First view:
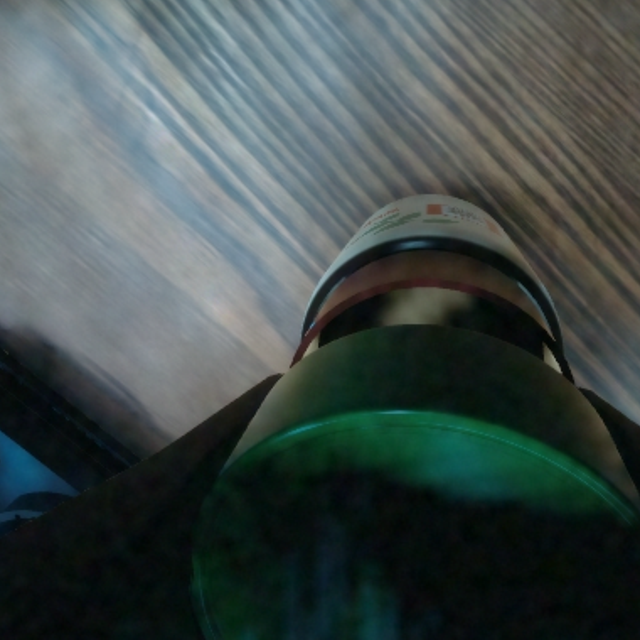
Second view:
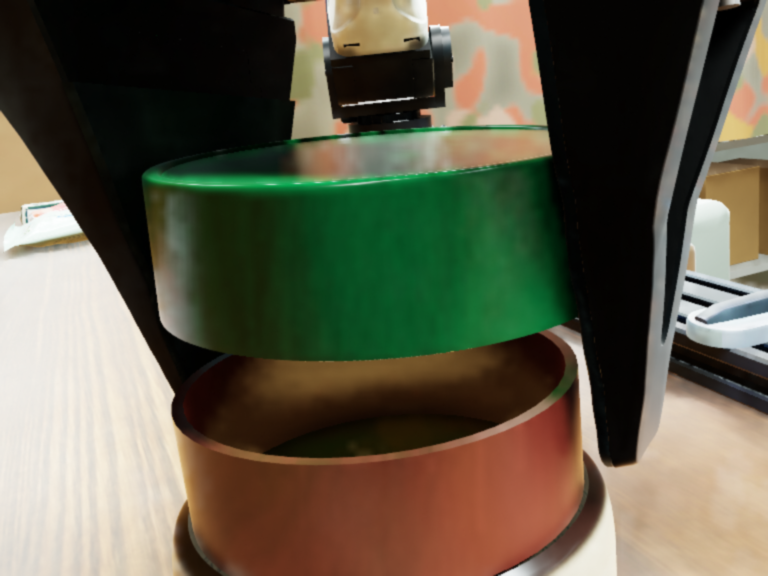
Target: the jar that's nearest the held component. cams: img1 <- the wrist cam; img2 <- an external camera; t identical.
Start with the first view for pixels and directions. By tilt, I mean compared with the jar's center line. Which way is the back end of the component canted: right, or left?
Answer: It's canted left.

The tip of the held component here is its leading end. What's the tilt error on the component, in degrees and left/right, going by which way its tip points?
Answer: 2° right

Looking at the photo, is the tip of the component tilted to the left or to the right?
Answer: To the right.

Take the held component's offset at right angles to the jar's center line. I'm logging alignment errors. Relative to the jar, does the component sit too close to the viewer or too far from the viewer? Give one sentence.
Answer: It sits too far from the viewer.

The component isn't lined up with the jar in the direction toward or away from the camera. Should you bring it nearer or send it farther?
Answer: Nearer

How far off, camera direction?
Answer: 7.4 mm too far from the camera.
